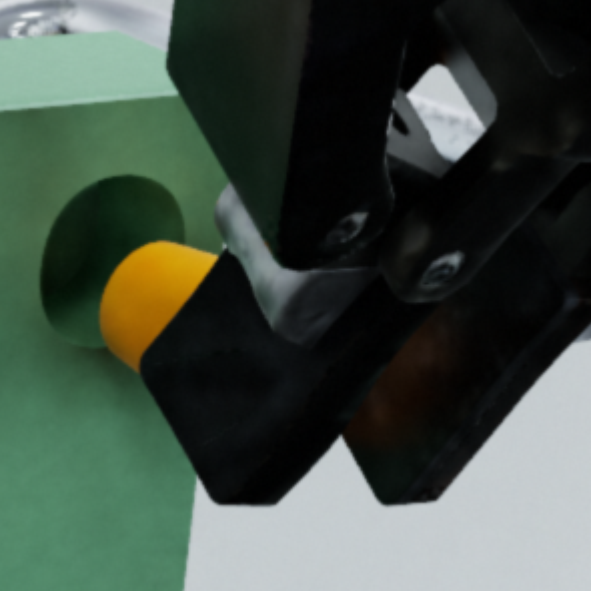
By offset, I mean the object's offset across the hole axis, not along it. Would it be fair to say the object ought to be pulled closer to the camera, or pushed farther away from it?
pulled
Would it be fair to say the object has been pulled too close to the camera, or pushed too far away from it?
pushed
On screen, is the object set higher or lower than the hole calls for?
lower
